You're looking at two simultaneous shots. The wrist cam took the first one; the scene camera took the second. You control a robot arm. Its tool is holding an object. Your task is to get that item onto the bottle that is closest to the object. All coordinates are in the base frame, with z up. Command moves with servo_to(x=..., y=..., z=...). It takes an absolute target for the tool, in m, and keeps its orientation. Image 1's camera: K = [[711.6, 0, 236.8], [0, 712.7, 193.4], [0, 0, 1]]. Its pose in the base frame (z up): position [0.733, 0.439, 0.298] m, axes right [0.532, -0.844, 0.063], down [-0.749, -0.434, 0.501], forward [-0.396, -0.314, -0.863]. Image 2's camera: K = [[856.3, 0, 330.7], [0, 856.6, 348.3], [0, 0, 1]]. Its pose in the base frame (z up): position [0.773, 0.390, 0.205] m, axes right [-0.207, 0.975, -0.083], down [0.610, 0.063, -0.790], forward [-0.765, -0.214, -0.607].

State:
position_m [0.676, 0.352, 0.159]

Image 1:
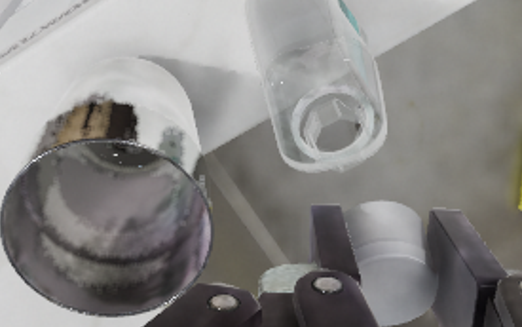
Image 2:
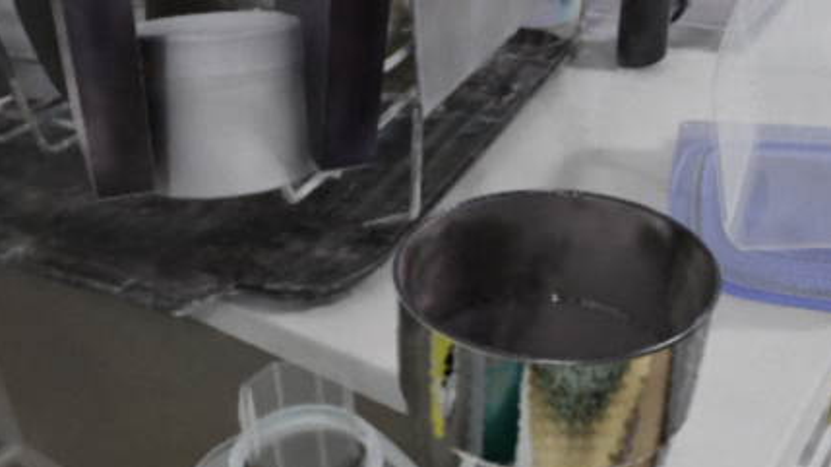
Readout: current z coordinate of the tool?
0.159 m
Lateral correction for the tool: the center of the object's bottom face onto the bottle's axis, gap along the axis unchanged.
servo_to(x=0.682, y=0.359, z=0.159)
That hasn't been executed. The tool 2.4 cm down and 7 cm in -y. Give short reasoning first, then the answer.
Now at [0.676, 0.352, 0.159]
Move by [0.000, -0.070, -0.024]
x: 0.676 + 0.000 = 0.676
y: 0.352 - 0.070 = 0.282
z: 0.159 - 0.024 = 0.135
Final answer: servo_to(x=0.676, y=0.282, z=0.135)
